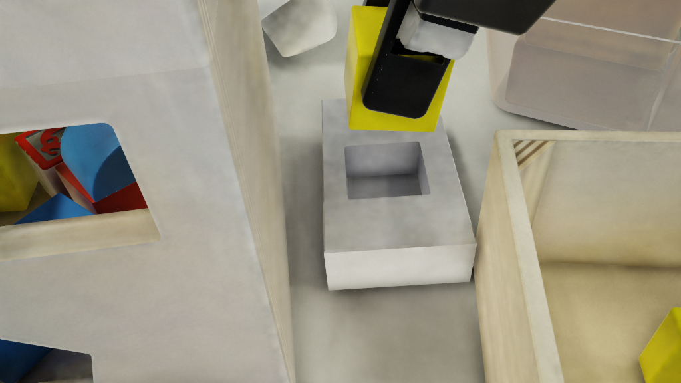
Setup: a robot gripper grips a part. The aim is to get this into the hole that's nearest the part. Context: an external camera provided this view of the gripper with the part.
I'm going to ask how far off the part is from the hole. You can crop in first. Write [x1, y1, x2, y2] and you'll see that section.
[350, 60, 520, 230]
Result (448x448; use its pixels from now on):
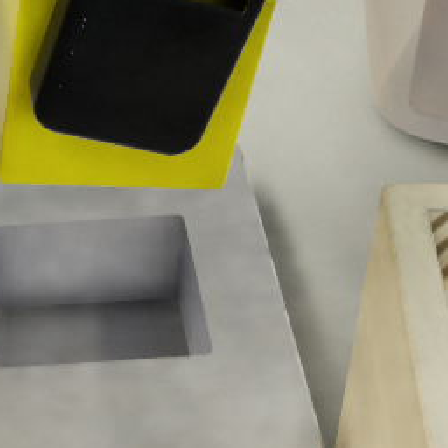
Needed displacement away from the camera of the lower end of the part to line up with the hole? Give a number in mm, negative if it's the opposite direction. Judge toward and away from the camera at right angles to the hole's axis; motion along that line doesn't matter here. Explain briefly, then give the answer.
Lower end at (98, 117), hole at (93, 287)
Gap along the axis ≈ 29.8 mm
Pushed straight in, it lands at (97, 278)
Its miss has a component of 8.8 px away from the camera
Scale that way ≈ 4.44 px/mm
Offset = 8.8 / 4.44 = 2.0 mm
So: -2.0
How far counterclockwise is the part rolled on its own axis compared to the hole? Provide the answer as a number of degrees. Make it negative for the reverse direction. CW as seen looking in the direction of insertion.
+1
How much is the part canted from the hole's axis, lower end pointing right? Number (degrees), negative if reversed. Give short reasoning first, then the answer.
Lower end at (98, 117)
10 mm back along its center line: (109, 57)
If it were straight, that would be at (98, 55)
The difference has a component of 11.0 px right
At about 7.58 px/mm, that's 11.0 / 7.58 = 1.5 mm
Its upper end leans asin(1.5 / 10) = 9° that way, so its lower end points left
So: -9
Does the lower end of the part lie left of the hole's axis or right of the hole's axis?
right
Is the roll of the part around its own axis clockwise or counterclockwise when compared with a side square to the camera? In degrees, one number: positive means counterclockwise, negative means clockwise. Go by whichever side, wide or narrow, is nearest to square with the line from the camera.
+13
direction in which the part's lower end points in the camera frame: [-0.09, 0.68, 0.73]
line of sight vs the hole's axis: 47 degrees
